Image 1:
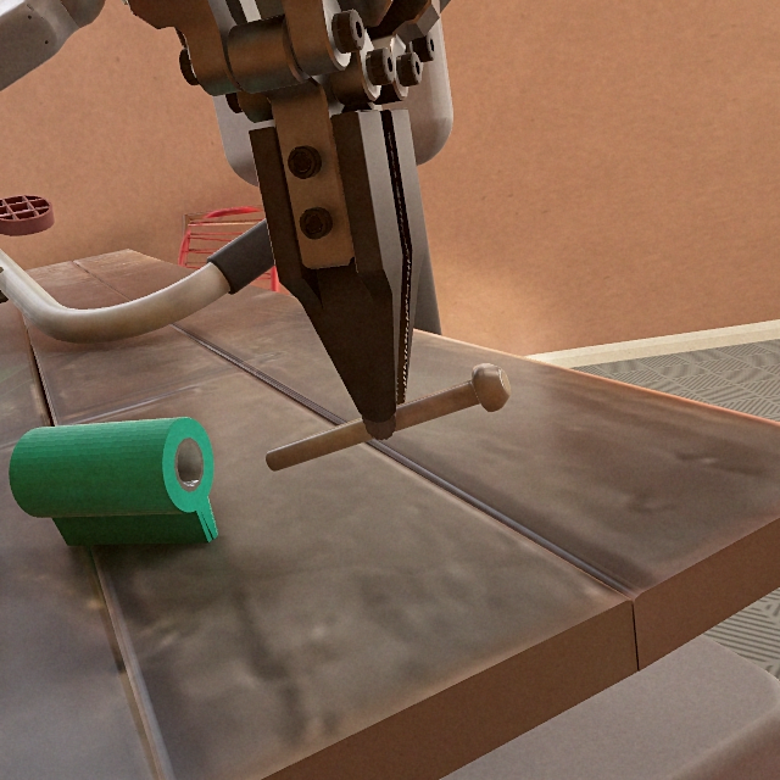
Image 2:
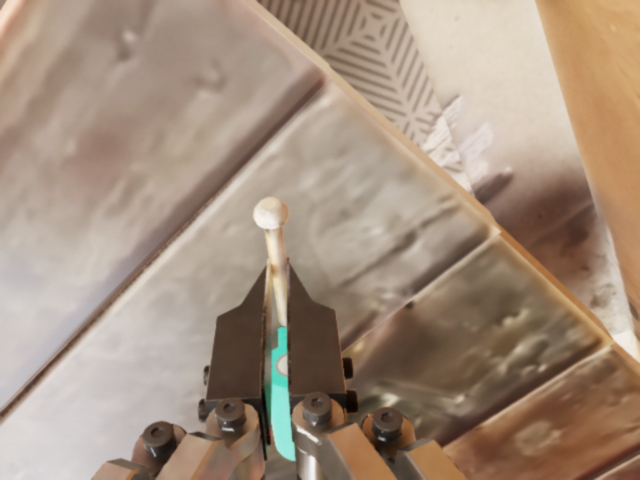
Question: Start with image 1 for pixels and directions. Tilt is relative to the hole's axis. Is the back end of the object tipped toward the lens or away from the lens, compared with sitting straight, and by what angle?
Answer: Toward the lens, 6.9°
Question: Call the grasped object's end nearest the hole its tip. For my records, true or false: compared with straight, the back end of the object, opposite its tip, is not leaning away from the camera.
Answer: True
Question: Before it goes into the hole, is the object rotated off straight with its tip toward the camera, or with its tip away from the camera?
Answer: It's rotated with its tip away from the camera.
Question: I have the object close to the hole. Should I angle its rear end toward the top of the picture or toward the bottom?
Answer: Bottom
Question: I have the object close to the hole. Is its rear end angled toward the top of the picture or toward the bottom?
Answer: Top
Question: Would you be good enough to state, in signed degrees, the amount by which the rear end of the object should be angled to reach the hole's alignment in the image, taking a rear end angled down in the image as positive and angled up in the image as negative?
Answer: +13.4°
